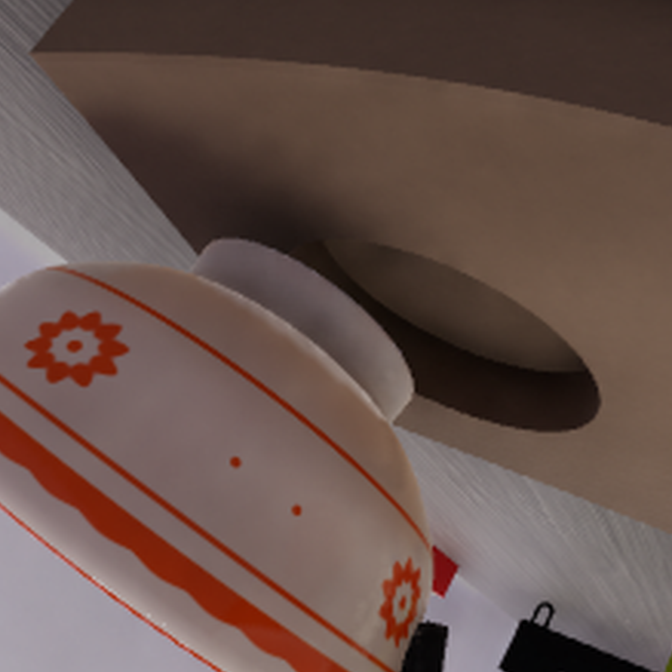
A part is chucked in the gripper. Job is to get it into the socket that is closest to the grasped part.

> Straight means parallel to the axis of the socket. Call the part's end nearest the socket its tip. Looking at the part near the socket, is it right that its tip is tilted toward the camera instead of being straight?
No

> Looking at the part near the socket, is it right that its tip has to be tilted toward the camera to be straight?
Yes

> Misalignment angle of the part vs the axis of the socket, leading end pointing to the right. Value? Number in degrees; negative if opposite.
8

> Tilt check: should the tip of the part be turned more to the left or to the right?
left

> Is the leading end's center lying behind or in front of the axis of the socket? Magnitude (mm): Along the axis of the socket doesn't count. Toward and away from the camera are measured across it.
In front, 3 mm

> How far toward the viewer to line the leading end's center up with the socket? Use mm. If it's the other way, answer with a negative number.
-3

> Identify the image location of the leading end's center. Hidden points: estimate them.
[308, 323]

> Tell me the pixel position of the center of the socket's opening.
[436, 346]

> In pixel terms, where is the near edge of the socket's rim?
[486, 284]

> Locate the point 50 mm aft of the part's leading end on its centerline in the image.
[154, 527]

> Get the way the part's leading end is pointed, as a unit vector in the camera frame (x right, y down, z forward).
[0.58, -0.79, 0.19]

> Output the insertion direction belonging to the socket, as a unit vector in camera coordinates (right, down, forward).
[0.46, -0.87, 0.16]

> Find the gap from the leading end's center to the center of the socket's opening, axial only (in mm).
9 mm

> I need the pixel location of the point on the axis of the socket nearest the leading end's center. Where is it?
[417, 385]

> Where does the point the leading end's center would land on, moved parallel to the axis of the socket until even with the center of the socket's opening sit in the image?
[328, 285]

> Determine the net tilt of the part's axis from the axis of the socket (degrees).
9 degrees
